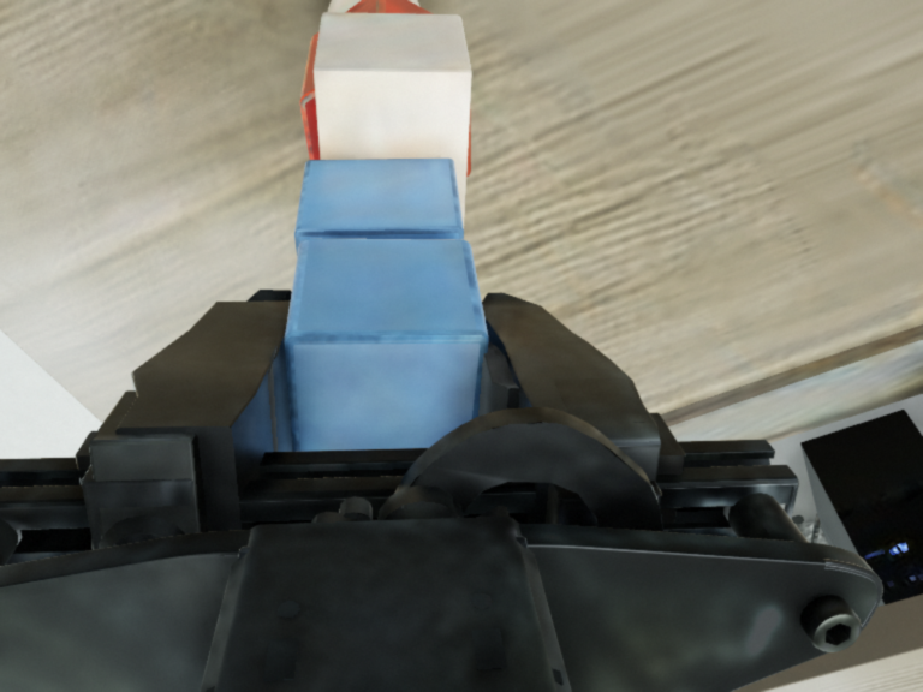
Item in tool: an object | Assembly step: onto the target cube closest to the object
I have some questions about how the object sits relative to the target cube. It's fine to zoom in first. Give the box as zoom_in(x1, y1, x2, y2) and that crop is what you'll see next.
zoom_in(240, 110, 590, 460)
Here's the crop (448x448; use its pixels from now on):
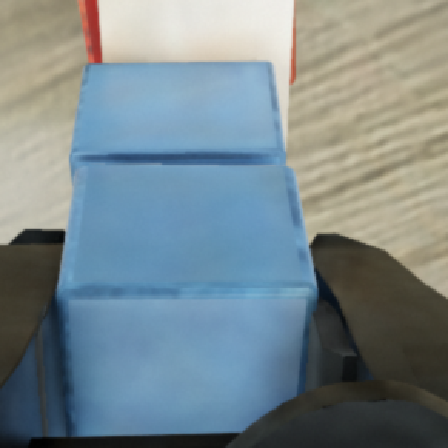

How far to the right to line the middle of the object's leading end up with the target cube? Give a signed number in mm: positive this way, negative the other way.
-0.5

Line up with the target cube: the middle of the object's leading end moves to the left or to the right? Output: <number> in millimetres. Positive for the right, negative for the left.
-0.5

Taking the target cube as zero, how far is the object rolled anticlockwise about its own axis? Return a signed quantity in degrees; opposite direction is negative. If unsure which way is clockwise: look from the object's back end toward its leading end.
-3

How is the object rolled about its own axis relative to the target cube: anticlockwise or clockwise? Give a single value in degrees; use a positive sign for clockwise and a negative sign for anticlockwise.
3

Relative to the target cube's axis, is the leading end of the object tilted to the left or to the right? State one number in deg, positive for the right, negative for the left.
0

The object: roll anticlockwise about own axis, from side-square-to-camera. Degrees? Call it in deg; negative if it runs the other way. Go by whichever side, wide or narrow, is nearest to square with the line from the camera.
-1

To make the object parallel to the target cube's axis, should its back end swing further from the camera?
yes

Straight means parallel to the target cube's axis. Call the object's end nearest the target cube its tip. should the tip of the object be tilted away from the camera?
no

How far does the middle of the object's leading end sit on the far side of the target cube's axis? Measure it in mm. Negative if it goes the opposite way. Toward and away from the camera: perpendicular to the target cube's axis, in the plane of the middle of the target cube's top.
-0.9

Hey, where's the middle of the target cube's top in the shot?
(181, 241)

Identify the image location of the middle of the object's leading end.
(185, 257)

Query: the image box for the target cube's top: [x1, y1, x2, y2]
[65, 150, 288, 322]

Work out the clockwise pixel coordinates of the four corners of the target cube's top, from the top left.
(65, 154), (288, 150), (282, 317), (86, 322)

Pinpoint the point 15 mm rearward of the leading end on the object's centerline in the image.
(186, 322)

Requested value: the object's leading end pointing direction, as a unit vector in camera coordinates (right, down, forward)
[-0.08, -0.59, 0.80]

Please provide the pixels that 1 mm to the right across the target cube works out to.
7.0

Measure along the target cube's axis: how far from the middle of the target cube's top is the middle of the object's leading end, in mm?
4.8 mm

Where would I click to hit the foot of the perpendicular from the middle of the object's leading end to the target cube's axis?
(181, 262)

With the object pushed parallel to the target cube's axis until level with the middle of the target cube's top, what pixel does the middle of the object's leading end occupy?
(185, 237)
